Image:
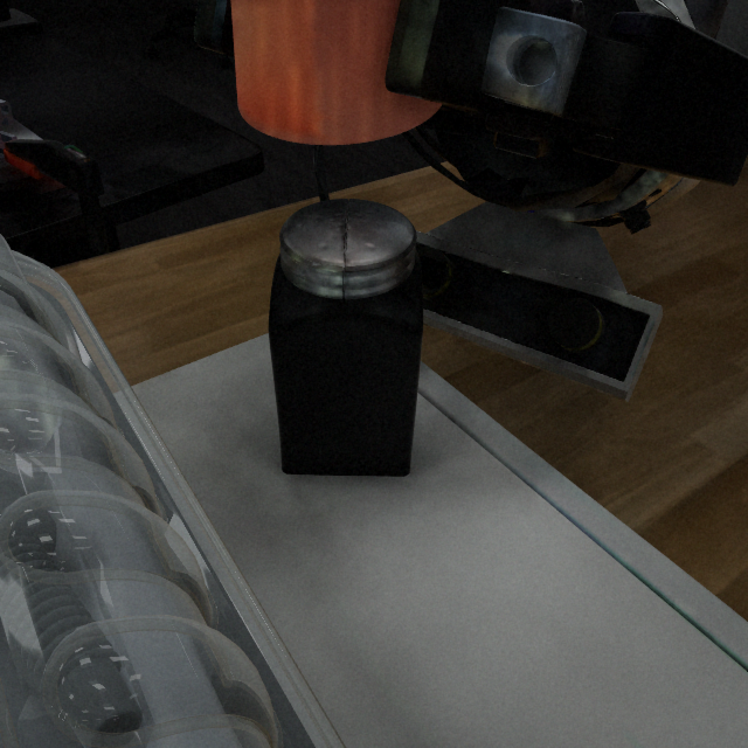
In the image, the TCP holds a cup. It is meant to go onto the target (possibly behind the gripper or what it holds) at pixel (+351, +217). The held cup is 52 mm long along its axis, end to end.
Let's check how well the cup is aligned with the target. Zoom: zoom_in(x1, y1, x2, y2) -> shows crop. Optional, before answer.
zoom_in(140, 0, 530, 390)
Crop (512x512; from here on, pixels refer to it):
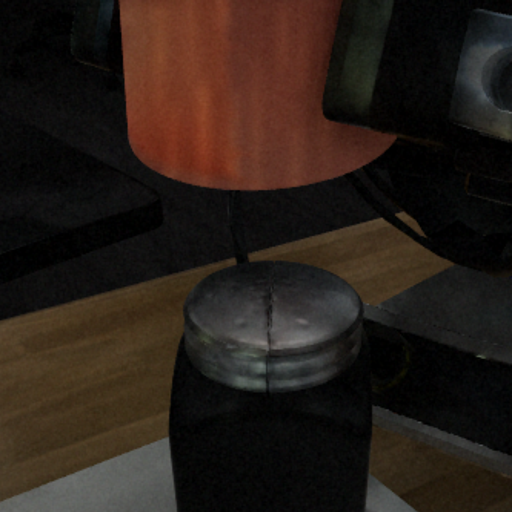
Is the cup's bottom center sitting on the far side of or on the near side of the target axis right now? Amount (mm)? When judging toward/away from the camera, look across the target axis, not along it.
3 mm to the near side
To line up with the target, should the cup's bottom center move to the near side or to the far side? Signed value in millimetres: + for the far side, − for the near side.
+3
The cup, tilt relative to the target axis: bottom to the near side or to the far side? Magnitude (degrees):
5 deg to the far side
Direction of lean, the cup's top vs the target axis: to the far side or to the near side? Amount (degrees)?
5 deg to the near side
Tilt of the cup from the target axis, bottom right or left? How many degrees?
4 deg right
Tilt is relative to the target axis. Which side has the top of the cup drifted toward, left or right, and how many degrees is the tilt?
Left, 4°
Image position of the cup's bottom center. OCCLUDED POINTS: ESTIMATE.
[265, 127]
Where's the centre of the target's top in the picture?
[278, 285]
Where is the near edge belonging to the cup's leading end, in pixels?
[264, 194]
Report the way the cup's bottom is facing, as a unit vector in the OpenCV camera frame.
[0.03, 0.70, 0.71]
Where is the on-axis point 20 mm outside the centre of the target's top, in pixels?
[280, 170]
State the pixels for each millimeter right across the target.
5.9
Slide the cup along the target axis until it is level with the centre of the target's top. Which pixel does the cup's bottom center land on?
[264, 294]
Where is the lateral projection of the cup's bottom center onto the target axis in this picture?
[281, 120]
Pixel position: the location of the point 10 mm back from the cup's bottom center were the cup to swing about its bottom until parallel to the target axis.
[265, 55]
